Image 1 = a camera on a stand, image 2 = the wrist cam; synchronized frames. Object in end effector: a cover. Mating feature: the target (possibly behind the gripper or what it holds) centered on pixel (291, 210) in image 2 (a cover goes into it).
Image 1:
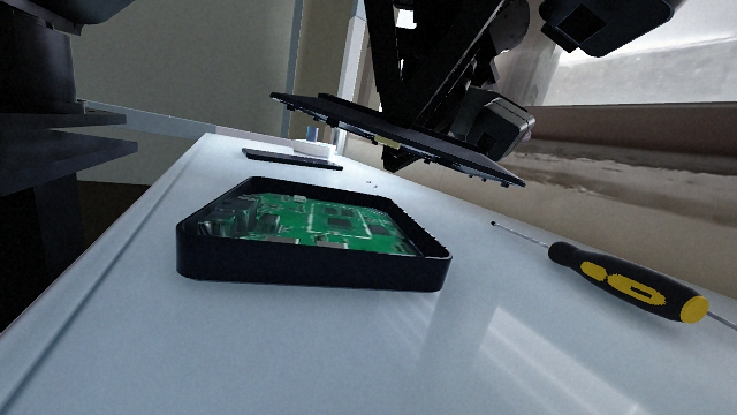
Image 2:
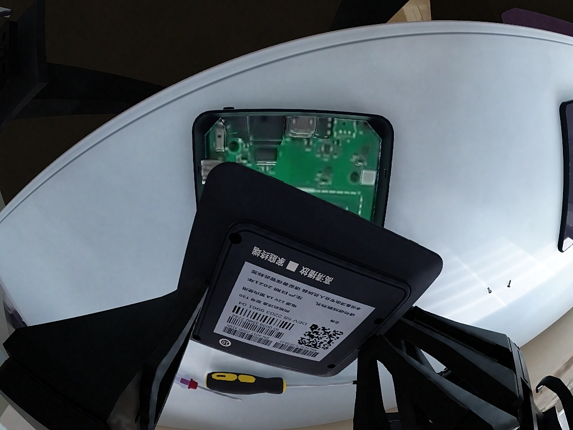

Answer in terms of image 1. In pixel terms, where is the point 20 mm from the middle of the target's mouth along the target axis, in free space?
(334, 173)
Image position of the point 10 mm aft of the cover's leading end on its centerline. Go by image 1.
(401, 134)
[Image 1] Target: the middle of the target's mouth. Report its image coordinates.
(329, 206)
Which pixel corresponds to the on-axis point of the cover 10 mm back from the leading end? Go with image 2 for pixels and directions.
(292, 319)
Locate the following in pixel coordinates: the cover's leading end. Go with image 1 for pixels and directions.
(395, 151)
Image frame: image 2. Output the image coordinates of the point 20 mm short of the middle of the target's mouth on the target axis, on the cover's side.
(292, 224)
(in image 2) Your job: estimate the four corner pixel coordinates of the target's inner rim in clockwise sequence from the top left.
(193, 114), (392, 118), (370, 289), (208, 286)
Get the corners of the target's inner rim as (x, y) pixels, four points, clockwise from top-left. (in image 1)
(169, 232), (253, 175), (387, 197), (458, 259)
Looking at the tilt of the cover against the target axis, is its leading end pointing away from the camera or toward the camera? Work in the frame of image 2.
toward
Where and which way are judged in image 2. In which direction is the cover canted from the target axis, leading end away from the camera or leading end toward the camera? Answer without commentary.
toward
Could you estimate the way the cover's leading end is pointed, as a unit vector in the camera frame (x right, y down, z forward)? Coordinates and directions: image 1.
[-0.33, 0.91, 0.24]
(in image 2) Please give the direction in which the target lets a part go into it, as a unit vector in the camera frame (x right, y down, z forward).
[0.01, -0.33, 0.94]
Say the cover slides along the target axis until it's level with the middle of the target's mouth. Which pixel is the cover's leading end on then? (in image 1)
(381, 213)
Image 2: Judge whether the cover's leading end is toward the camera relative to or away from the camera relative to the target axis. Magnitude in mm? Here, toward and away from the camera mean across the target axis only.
away, 33.1 mm
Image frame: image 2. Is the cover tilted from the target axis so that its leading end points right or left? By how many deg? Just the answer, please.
right, 2°
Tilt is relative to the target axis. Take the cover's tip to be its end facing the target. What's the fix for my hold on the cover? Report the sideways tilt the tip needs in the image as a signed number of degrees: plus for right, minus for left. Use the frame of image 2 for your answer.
-2°
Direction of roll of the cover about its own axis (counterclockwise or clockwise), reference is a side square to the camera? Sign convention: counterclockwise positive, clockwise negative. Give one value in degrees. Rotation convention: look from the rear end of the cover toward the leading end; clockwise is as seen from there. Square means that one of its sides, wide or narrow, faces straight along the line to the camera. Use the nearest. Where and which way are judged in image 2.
-24
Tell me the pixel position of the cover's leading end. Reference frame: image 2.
(292, 304)
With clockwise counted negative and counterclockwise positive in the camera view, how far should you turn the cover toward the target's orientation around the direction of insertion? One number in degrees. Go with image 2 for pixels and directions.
+23°
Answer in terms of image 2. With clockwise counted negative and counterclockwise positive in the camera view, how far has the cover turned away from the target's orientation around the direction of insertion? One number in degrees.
-23°
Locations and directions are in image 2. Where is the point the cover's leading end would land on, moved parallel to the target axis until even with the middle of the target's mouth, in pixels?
(292, 263)
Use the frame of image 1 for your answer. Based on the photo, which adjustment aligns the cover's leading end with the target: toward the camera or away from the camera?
toward
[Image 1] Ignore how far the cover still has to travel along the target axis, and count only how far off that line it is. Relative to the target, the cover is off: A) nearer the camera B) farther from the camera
B
